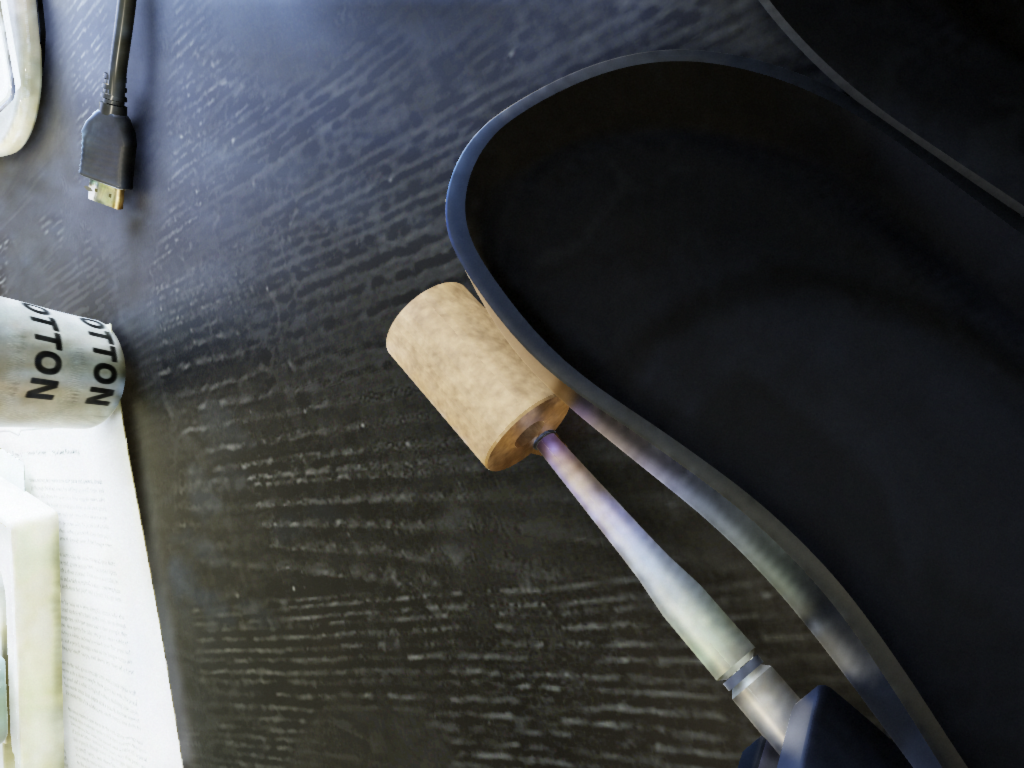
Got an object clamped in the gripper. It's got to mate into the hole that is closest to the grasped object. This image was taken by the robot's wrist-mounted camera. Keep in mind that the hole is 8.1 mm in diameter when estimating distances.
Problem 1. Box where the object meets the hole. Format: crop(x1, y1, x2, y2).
crop(490, 400, 650, 560)
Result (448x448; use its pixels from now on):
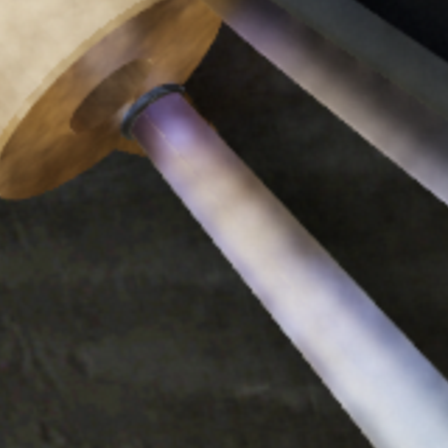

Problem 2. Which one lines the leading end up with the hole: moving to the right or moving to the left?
left

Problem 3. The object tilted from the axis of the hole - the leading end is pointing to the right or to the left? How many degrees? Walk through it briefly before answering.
Leading end at [149, 108]
20 mm back along its center line: [311, 298]
If it were straight, that would be at [320, 297]
The difference has a component of 7.6 px to the left
At about 13.38 px/mm, that's 7.6 / 13.38 = 0.6 mm
Its rear end leans asin(0.6 / 20) = 2° that way, so its leading end points to the right
Final answer: 2° right

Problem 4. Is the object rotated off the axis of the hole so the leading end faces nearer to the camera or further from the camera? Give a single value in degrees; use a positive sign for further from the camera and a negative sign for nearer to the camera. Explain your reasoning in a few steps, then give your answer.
Leading end at [149, 108]
20 mm back along its center line: [311, 298]
If it were straight, that would be at [320, 297]
The difference has a component of 4.1 px nearer to the camera
At about 2.42 px/mm, that's 4.1 / 2.42 = 1.7 mm
Its rear end leans asin(1.7 / 20) = 5° that way, so its leading end points further from the camera
Final answer: 5

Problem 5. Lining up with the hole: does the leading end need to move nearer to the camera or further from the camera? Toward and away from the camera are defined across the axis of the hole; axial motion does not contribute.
nearer

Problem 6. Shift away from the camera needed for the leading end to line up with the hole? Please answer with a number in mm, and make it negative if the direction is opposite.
-7.7
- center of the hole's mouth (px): [110, 95]
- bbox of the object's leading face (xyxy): [117, 80, 179, 135]
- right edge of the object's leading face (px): [179, 82]
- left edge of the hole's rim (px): [70, 132]
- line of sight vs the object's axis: 68°
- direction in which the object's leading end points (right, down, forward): [-0.58, -0.68, 0.45]
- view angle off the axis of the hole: 72°

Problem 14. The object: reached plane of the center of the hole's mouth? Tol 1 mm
yes
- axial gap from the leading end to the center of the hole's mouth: 0.4 mm
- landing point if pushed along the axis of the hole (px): [146, 104]
